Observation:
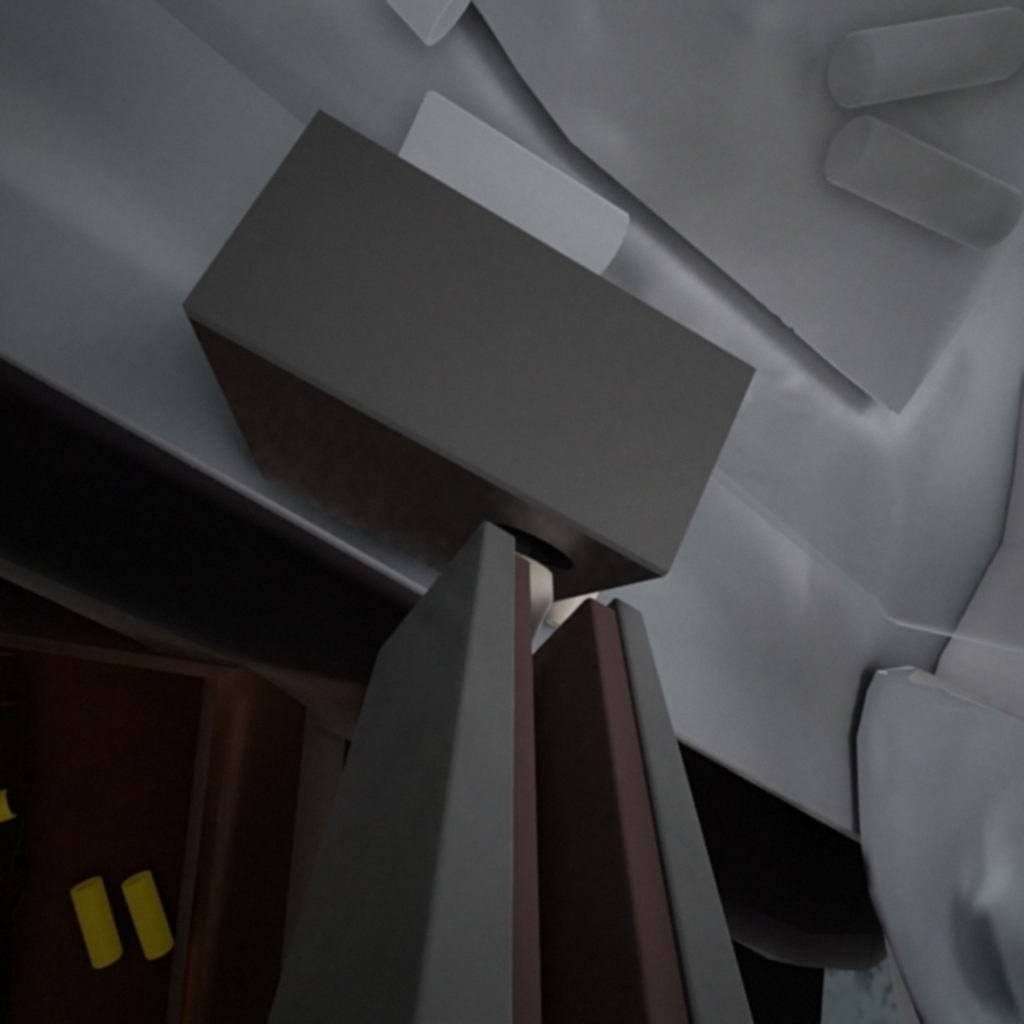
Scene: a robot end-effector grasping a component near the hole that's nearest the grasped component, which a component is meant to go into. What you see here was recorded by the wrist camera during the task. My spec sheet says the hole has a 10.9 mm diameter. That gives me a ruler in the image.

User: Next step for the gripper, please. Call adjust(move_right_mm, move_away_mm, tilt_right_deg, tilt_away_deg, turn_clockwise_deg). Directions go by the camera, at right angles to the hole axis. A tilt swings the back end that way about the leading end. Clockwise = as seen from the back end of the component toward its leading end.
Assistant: adjust(-0.1, 1.8, -1, 1, 0)
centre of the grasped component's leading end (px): (526, 559)
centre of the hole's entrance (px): (531, 547)
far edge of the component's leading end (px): (523, 566)
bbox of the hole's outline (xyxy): [489, 523, 574, 570]
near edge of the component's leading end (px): (530, 552)
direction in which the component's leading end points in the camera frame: [0.43, -0.86, 0.27]
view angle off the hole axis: 77 deg
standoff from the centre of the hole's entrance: 0.20 cm
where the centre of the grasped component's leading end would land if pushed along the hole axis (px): (534, 544)
